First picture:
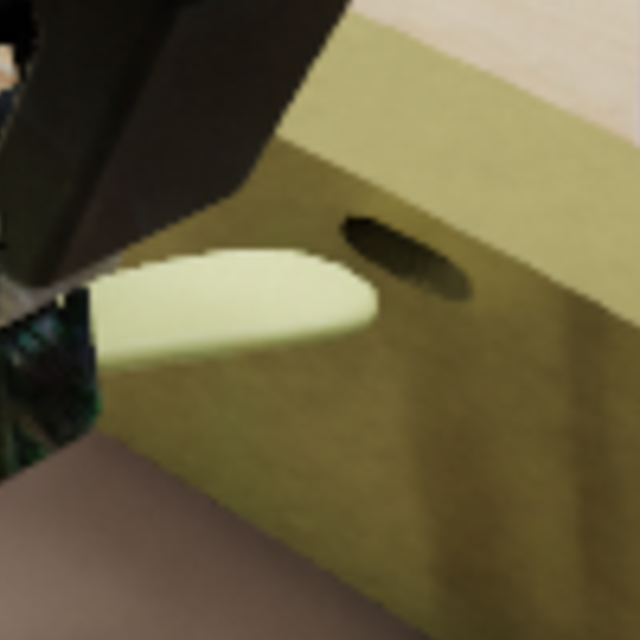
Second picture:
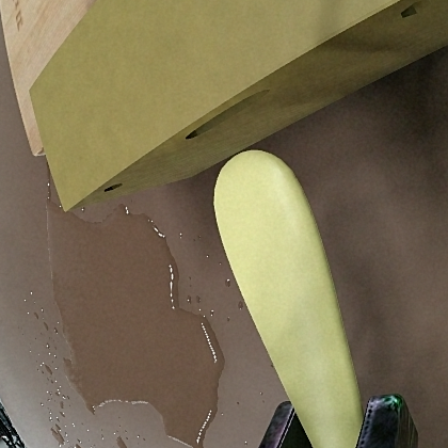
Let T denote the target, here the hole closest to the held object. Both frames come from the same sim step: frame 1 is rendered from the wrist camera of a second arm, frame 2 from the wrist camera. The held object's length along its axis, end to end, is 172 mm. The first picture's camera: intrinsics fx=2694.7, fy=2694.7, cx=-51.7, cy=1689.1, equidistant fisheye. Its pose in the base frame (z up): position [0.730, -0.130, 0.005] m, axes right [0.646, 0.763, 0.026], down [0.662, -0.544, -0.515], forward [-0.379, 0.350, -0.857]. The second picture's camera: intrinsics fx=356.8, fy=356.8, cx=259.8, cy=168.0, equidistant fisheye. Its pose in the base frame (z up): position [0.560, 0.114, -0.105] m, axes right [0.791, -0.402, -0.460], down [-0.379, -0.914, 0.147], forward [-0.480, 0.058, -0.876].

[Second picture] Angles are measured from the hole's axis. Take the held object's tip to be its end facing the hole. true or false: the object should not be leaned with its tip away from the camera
true
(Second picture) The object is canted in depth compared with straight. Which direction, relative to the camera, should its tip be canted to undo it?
Toward the camera
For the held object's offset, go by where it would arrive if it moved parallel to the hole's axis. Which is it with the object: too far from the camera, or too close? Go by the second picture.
Too far from the camera, 2.7 mm.
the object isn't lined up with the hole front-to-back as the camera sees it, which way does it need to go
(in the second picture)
forward, toward the camera
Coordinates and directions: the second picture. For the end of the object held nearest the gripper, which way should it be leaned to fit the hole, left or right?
right
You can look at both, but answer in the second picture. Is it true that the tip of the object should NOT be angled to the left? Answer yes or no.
no
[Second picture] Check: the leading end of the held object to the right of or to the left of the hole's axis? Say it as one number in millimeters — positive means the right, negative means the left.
-0.3
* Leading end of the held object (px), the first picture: (350, 282)
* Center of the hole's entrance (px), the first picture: (405, 257)
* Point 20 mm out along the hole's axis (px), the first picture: (302, 295)
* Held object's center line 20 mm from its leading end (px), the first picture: (247, 299)
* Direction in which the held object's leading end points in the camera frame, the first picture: [0.75, -0.45, 0.48]
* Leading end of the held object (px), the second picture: (239, 154)
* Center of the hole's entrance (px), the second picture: (224, 116)
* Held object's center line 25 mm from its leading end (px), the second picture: (275, 263)
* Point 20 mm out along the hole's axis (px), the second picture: (261, 201)
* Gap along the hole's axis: 8.6 mm
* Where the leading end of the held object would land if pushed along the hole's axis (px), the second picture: (224, 119)
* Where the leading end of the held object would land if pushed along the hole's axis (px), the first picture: (394, 266)
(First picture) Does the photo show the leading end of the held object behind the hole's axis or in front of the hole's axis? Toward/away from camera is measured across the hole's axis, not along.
Behind
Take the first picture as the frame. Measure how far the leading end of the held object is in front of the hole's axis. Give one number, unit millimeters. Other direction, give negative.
-2.7
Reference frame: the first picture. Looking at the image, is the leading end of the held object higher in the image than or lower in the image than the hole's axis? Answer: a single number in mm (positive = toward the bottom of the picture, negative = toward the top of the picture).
0.6
